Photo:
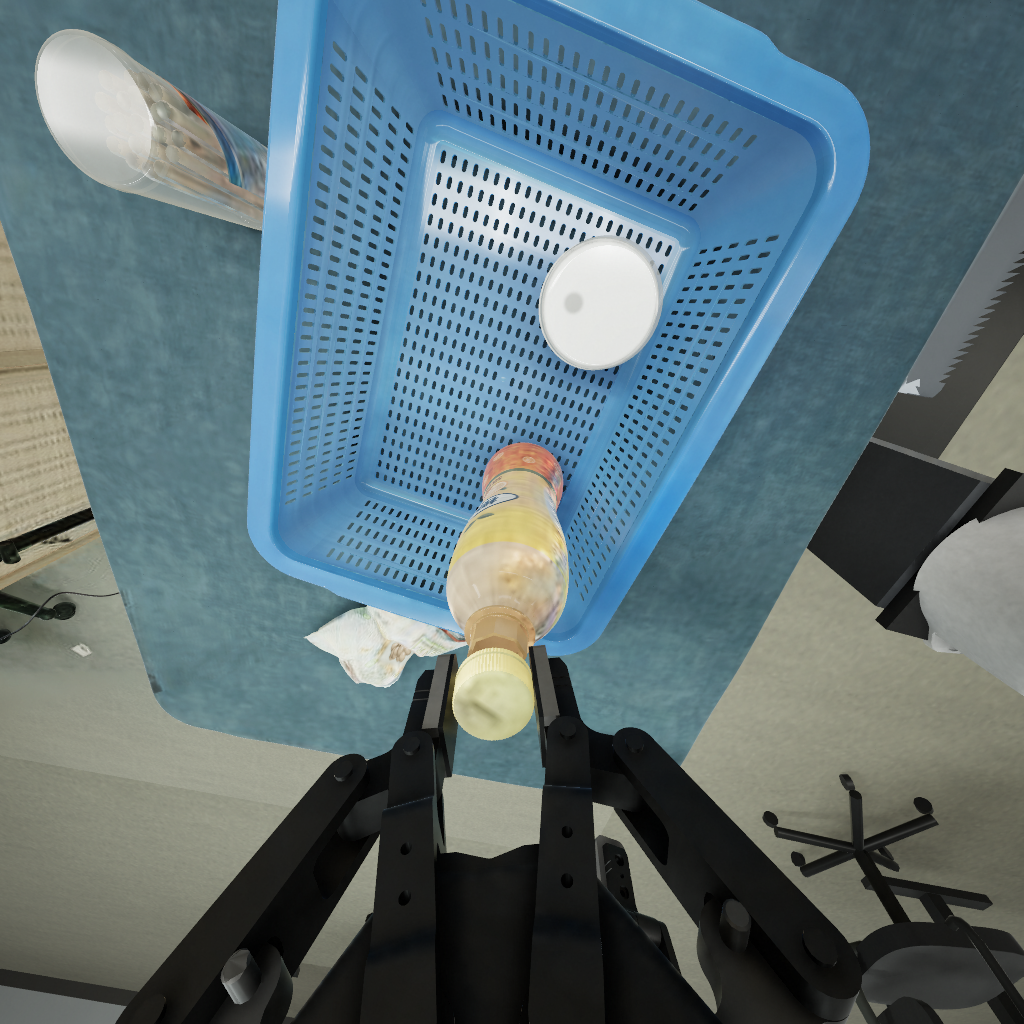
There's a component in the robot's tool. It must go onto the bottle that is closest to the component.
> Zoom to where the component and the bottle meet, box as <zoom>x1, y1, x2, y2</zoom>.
<zoom>400, 610, 540, 750</zoom>
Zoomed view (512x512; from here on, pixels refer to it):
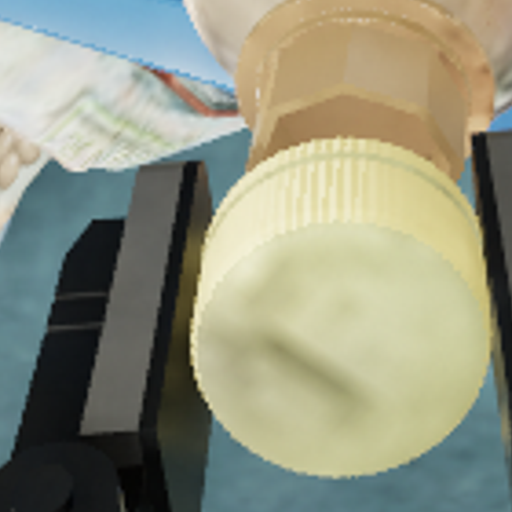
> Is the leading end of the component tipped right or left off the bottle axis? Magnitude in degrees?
left, 4 degrees
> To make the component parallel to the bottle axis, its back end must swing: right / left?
left
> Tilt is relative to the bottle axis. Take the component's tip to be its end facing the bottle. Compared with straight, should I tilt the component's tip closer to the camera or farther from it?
Closer to the camera.
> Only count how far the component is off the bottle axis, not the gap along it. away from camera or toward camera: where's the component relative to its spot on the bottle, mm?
away from camera, 1.8 mm
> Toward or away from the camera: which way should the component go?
Toward the camera
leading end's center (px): (344, 265)
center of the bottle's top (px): (353, 168)
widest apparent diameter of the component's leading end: 284 px
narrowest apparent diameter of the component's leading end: 252 px
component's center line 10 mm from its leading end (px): (344, 327)
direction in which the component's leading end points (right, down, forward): [-0.04, -0.20, 0.98]
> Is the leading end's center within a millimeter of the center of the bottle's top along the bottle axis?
no
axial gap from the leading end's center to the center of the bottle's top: 12.0 mm
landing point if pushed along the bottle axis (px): (355, 180)
